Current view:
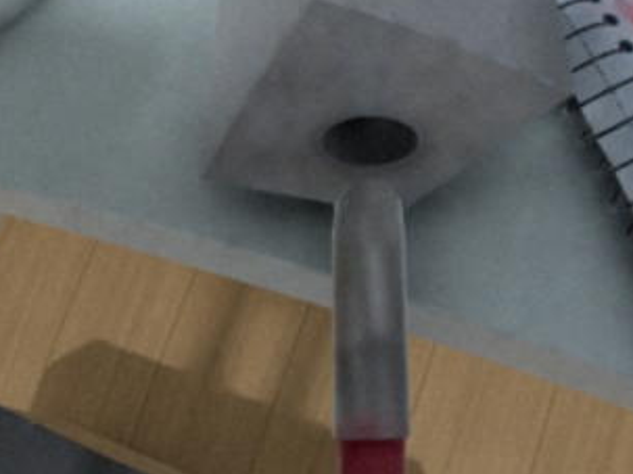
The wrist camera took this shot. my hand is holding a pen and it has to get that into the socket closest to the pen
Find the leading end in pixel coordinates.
[367, 181]

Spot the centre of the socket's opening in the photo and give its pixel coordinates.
[369, 142]

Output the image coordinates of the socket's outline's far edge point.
[370, 165]

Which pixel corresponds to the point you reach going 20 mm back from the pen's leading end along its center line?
[369, 303]

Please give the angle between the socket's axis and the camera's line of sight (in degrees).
59

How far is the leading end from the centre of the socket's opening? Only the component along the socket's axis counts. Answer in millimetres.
7 mm

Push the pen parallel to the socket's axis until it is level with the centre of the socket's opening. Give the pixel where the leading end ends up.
[367, 143]

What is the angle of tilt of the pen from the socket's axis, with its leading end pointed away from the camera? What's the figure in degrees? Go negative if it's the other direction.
-8

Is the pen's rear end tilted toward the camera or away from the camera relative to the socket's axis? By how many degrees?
8° away

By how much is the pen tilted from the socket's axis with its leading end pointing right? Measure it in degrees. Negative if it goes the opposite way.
0
